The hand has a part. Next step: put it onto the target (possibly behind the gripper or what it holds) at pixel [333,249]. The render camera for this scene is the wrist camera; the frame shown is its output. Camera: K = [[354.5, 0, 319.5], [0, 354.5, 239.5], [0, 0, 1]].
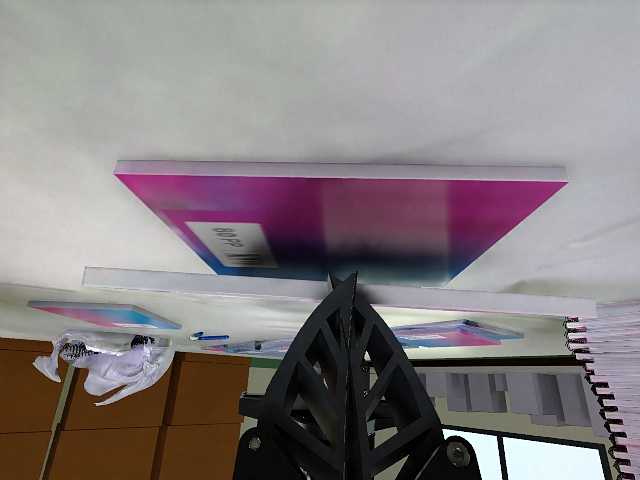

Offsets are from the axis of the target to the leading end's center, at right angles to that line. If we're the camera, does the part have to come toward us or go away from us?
away from us

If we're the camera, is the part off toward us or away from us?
toward us
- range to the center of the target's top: 23.5 cm
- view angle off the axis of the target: 70°

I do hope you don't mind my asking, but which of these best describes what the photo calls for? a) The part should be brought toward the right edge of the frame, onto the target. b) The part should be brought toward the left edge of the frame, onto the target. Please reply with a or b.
a
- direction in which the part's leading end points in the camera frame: [0.06, -0.98, 0.18]

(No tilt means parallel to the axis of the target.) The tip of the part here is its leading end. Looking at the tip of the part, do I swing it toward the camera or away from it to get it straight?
Away

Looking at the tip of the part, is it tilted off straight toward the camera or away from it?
Toward

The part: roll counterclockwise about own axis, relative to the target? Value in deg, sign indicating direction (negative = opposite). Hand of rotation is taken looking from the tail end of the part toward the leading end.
-2

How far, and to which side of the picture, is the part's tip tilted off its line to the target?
2° to the right

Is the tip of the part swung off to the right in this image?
Yes.
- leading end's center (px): (331, 290)
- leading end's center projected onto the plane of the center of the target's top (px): (332, 245)
